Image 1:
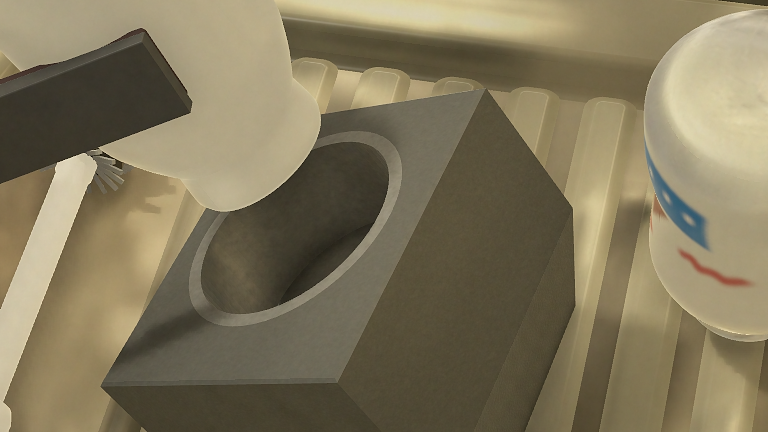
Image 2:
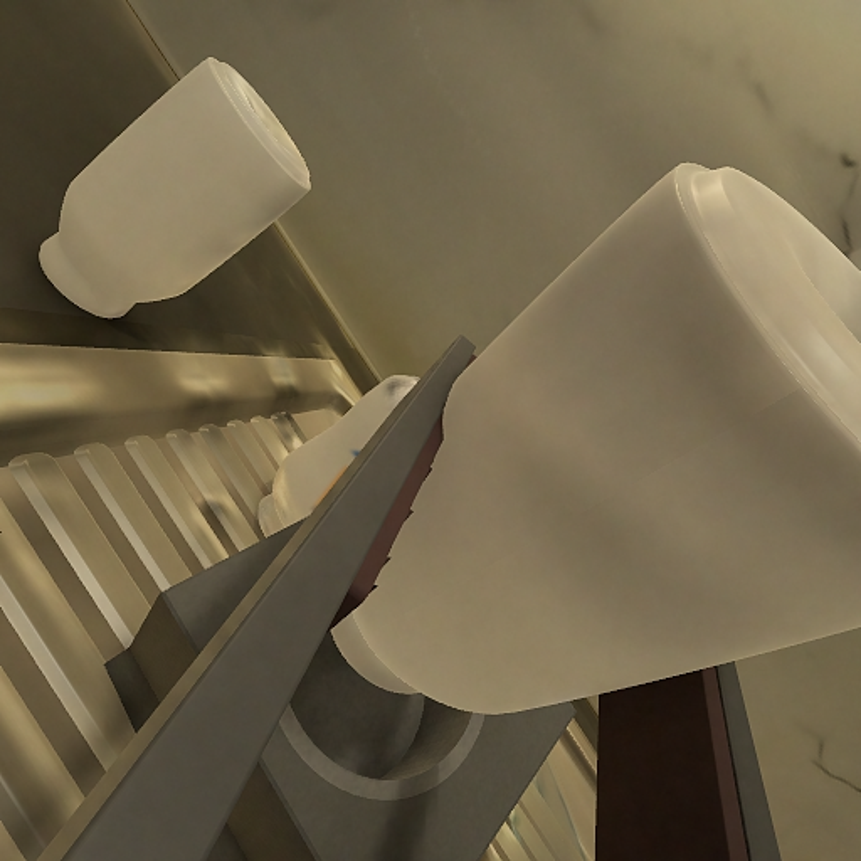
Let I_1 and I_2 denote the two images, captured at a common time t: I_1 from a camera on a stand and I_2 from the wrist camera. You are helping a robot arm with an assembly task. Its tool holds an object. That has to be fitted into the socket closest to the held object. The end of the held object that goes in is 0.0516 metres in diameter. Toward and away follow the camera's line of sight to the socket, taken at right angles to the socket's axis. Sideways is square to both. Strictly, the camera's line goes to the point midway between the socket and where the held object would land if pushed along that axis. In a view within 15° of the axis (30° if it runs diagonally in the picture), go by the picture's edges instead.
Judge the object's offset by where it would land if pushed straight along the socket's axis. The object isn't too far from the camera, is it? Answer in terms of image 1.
Yes, it is.

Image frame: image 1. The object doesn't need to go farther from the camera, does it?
No, it doesn't.

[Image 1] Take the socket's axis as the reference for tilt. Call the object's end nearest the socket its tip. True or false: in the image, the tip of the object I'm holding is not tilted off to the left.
True

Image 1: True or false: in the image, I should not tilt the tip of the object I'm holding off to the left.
False

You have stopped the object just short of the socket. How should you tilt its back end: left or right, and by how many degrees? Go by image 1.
Right, 2°

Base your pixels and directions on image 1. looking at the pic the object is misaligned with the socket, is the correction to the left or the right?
to the left

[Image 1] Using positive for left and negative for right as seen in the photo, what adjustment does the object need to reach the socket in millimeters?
+5.1 mm

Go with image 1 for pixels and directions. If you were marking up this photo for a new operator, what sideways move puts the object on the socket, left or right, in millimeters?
Left, 5.1 mm
